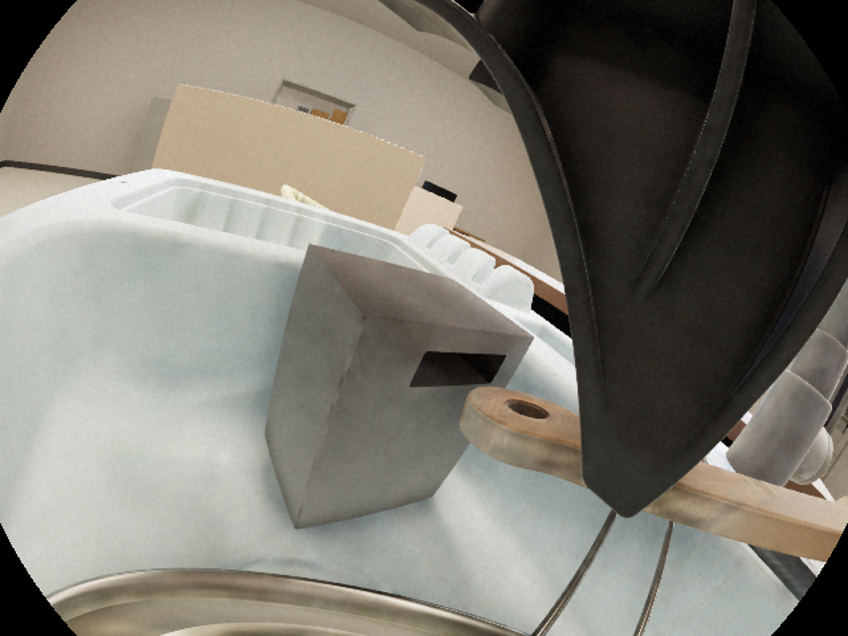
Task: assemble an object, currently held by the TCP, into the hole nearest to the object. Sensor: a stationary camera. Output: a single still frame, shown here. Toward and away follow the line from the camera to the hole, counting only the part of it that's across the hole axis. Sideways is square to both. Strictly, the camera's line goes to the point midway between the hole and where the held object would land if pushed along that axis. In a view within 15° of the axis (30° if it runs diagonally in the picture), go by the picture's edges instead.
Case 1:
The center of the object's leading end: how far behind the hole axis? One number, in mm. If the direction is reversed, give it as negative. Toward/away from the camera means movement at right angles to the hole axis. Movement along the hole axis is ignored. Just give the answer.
3.0
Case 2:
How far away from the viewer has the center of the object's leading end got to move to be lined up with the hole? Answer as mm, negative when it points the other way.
-3.0
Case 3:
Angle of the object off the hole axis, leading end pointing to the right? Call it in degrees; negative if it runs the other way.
-20
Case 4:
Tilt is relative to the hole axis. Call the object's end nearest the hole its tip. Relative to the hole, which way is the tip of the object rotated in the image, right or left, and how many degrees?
Left, 20 degrees
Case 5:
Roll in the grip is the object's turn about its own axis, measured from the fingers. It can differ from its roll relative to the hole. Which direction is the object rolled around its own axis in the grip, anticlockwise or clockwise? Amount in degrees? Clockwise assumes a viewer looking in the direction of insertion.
Clockwise, 3 deg
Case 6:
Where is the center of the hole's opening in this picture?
(463, 369)
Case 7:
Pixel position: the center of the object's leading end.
(470, 401)
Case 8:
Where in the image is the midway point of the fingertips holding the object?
(610, 473)
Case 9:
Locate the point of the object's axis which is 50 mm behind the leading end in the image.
(679, 485)
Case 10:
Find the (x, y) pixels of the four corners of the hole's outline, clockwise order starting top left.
(425, 351), (507, 354), (490, 383), (408, 387)
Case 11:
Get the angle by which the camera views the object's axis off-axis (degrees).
67 deg
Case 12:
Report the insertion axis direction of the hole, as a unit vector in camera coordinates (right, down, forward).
[-0.52, -0.49, 0.70]
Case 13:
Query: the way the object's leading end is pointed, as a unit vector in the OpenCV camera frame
[-0.77, -0.26, 0.58]
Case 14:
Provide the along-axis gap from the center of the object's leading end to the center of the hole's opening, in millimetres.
5.8 mm
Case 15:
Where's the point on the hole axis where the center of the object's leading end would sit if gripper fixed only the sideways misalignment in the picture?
(478, 385)
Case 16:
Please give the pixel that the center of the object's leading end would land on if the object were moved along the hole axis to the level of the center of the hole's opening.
(456, 386)
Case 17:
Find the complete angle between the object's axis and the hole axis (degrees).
21 deg
